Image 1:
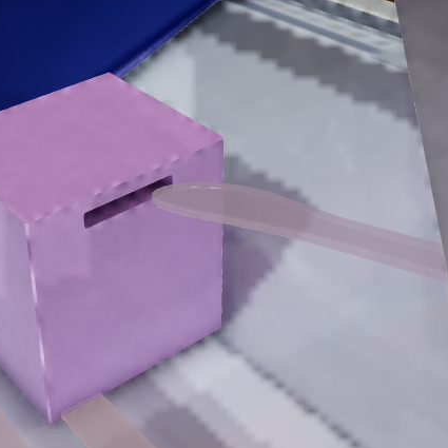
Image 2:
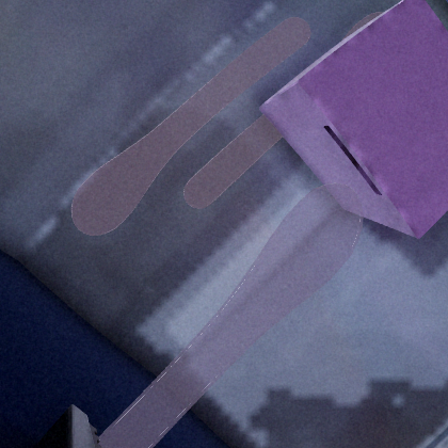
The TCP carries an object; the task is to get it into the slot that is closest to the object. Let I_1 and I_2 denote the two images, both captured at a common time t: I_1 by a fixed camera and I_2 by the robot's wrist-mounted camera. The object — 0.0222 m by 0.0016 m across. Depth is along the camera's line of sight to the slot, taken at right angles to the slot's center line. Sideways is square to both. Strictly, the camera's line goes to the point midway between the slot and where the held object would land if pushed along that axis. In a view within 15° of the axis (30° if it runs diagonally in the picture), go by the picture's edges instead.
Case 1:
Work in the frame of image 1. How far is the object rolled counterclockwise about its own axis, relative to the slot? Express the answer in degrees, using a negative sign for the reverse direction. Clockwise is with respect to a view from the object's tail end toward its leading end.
-12

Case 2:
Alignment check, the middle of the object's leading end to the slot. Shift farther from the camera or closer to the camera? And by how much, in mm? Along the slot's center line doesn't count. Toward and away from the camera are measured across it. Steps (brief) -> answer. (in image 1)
Image 1: leading end at [171, 187], slot at [129, 201]
Image 2: leading end at [357, 196], slot at [353, 160]
Let g be the gap along the axis, d the offset away from image 1's camera, and s the offset downward in image 1
s ≈ -7.8 mm
In image 1 it looks 5.7 mm out along the axis: 0.73 g + 0.68 d + 0.02 s = 5.7
In image 2 it looks 5.6 mm out along the axis: 0.96 g + 0.26 d + 0.12 s = 5.6
Solving: g = 6.3 mm, d = 1.8 mm
So: closer, 1.8 mm

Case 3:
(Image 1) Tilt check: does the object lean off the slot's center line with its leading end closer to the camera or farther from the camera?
farther

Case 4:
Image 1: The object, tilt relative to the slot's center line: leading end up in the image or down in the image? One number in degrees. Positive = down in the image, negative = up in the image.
10

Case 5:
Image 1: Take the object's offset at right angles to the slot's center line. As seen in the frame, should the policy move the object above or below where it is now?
Below

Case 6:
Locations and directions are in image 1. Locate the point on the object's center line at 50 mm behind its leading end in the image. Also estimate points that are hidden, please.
[333, 232]

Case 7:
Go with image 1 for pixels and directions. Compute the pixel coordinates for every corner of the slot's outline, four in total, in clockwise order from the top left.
[83, 213], [172, 174], [172, 189], [84, 229]

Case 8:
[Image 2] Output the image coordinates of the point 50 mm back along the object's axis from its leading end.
[226, 338]

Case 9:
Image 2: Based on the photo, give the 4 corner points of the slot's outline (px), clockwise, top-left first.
[323, 126], [328, 125], [382, 195], [375, 194]

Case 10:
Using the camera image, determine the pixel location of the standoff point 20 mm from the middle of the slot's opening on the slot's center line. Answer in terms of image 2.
[300, 209]

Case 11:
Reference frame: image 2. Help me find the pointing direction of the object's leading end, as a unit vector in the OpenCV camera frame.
[0.66, -0.70, 0.27]

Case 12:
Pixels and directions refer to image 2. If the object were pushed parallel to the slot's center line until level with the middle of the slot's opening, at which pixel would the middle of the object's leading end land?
[374, 181]

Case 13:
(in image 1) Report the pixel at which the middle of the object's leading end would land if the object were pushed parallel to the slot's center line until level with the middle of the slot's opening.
[153, 175]

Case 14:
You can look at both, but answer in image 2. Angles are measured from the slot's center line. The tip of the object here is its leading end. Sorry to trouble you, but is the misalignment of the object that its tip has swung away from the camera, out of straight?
Yes
